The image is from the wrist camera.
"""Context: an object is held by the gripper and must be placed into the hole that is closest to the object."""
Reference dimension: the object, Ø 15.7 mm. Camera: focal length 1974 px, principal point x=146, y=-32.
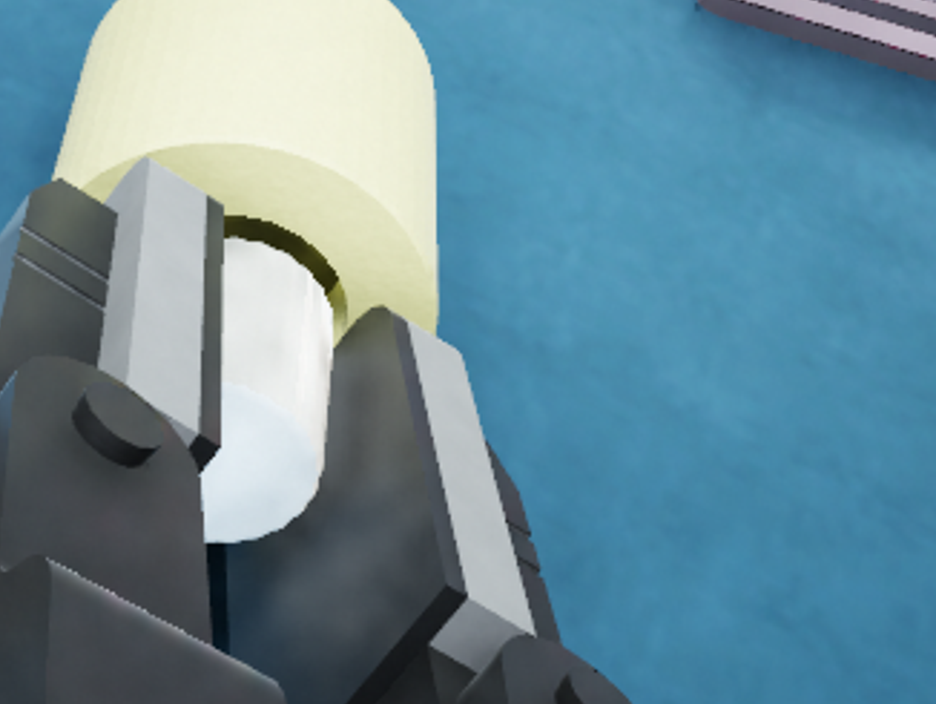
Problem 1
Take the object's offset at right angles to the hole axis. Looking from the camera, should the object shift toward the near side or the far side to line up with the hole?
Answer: Far side
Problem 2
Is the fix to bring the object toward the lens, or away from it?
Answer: Away from the lens, 2.7 mm.
